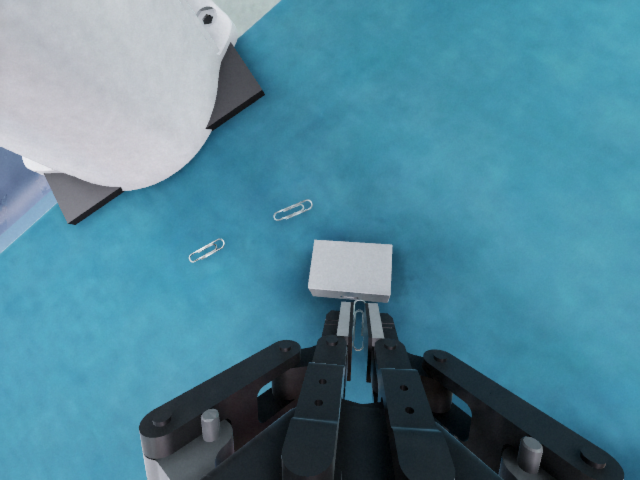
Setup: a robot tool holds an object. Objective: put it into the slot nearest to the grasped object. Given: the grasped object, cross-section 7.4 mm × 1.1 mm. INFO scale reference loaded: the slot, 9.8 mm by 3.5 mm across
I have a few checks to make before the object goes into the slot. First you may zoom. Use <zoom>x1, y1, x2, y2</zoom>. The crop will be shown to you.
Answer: <zoom>320, 260, 420, 360</zoom>
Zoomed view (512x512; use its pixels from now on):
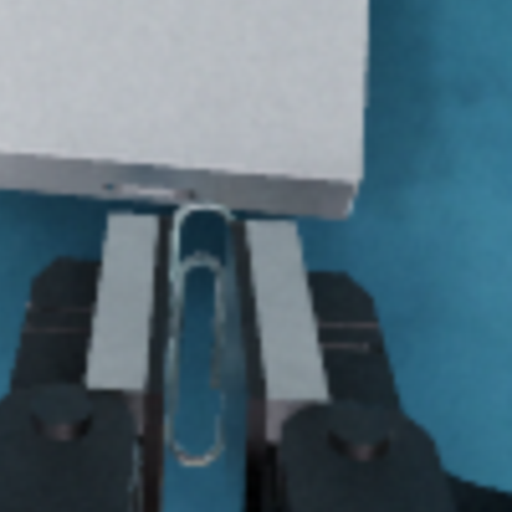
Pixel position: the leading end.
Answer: (206,199)
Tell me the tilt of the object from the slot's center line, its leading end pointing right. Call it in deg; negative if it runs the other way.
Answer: 0
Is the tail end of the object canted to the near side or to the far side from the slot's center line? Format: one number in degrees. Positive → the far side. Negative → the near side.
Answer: 3
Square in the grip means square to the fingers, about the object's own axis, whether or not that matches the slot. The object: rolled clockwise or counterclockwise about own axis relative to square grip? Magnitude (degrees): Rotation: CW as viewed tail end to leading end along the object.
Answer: Hard to tell from this view: somewhere between 12° clockwise and 24° counterclockwise. I'd look again from closer, or from another side.
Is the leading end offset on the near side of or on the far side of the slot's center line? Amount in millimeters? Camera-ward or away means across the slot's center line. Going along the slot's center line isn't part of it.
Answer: Can't tell exactly from this view: probably between 12.0 mm to the near side and 0.0 mm. I'd look again from closer, or from another side.
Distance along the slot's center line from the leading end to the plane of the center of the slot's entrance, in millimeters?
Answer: 1.4 mm
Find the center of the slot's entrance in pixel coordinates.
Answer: (150,191)
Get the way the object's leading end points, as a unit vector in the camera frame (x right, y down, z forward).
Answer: [0.11, -0.94, 0.33]
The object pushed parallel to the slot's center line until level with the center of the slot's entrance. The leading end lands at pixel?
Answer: (207,187)
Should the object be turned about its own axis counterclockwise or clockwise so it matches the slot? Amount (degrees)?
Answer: Unclear from this view: probably between 11° clockwise and 25° counterclockwise. A closer look or another angle would help.
